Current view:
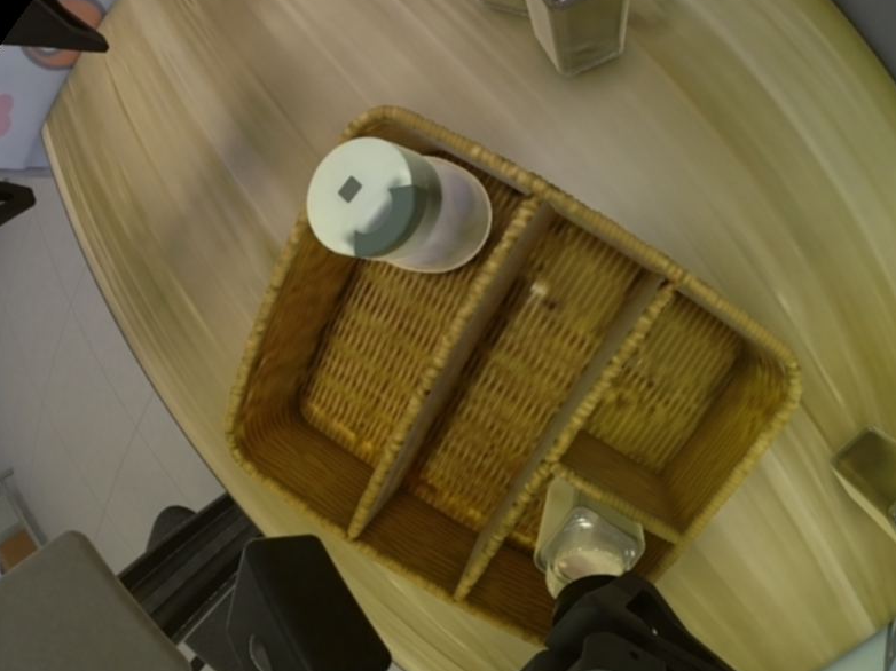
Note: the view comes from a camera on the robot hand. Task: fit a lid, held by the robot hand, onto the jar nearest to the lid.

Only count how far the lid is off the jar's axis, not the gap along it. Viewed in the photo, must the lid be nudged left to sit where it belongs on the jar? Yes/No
Yes

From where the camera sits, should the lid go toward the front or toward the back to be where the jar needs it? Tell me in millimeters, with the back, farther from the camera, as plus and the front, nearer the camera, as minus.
-8.6 mm

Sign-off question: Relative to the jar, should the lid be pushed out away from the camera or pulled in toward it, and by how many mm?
In toward the camera, 8.6 mm

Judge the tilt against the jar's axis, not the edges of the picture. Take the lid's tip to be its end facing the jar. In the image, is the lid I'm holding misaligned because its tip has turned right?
Yes

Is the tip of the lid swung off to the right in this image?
Yes.
